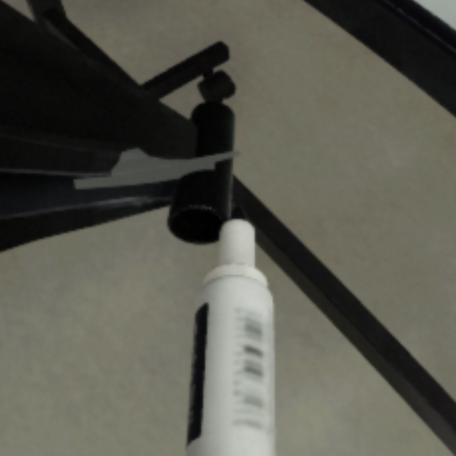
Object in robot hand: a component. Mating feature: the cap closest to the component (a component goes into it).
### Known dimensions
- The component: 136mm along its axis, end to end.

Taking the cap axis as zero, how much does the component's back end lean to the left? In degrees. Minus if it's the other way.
-1
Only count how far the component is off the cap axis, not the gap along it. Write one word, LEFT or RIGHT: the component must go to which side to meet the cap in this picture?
LEFT
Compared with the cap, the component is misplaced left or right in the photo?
Right
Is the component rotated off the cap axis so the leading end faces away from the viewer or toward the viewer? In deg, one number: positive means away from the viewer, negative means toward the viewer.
+8
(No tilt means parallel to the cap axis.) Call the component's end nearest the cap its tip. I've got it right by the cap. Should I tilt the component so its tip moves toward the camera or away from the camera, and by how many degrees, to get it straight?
Tip toward the camera, 8°
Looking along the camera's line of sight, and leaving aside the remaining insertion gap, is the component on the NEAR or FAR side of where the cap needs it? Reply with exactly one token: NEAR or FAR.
NEAR
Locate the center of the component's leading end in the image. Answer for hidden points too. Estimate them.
(238, 206)
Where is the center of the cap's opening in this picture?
(198, 226)
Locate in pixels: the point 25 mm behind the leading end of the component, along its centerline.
(234, 293)
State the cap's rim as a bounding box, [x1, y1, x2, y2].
[172, 209, 223, 241]
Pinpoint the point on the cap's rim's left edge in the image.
(172, 224)
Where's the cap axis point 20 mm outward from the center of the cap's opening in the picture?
(189, 300)
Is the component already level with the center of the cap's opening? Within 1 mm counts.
Yes
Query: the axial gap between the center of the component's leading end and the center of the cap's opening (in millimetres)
0
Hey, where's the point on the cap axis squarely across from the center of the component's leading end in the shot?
(198, 226)
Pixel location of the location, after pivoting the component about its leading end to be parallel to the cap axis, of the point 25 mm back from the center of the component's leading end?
(230, 303)
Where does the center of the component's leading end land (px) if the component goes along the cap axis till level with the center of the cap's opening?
(238, 206)
